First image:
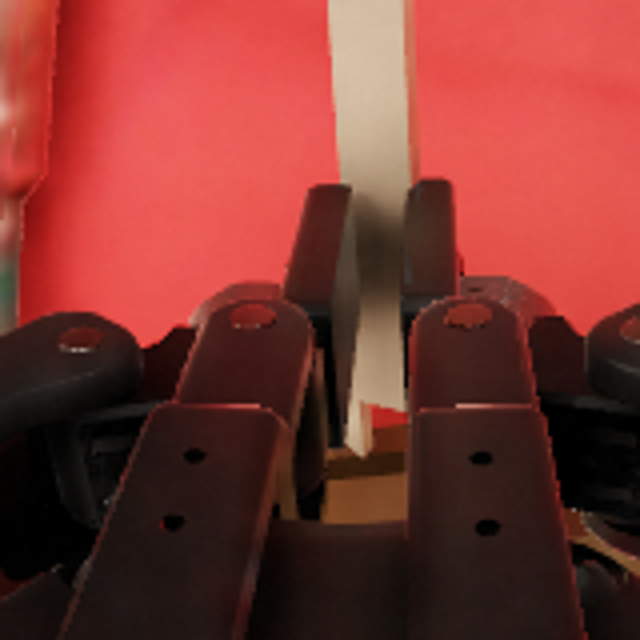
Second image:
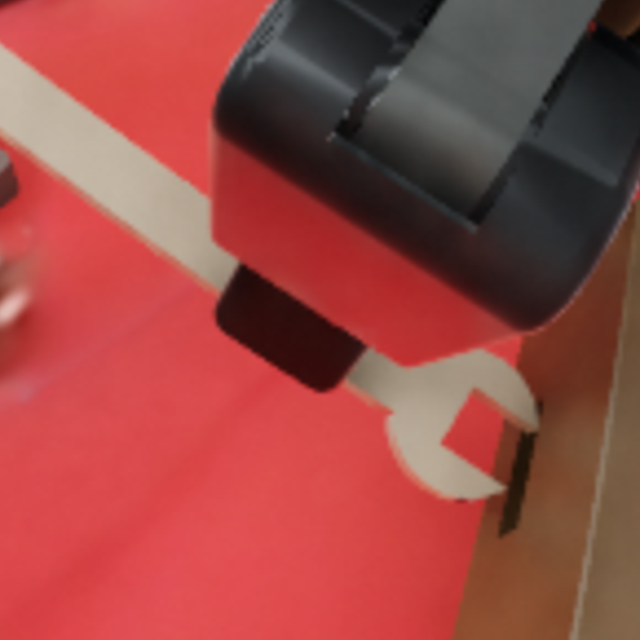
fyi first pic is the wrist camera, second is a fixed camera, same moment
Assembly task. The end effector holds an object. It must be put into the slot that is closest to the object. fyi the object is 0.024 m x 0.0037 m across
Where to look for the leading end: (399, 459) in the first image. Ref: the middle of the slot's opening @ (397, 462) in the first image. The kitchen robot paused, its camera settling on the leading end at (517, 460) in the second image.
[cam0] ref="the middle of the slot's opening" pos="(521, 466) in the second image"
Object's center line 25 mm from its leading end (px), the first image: (390, 340)
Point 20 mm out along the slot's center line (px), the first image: (373, 373)
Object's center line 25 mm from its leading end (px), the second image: (388, 372)
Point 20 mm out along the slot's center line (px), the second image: (416, 407)
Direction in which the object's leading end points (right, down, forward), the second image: [0.81, 0.58, 0.03]
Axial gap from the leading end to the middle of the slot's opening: 1 mm
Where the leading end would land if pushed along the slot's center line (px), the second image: (523, 463)
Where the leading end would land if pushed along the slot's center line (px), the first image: (400, 463)
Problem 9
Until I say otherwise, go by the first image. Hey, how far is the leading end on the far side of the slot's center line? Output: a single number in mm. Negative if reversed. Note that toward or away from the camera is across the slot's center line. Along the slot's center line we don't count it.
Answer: 0
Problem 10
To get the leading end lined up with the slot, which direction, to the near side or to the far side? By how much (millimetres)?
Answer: 0 mm
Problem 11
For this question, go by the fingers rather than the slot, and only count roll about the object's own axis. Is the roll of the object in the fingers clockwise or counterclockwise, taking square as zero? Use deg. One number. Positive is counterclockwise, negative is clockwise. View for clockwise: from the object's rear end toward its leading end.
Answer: -22
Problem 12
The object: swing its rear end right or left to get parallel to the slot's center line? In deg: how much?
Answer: 8° left
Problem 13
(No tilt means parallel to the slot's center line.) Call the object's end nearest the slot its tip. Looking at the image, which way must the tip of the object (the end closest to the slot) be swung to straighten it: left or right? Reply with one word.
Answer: right
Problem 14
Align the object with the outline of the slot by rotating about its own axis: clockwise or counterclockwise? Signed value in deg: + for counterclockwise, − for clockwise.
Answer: 21
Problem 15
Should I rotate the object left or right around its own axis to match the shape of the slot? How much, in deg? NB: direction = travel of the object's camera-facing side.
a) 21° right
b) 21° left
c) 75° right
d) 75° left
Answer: a
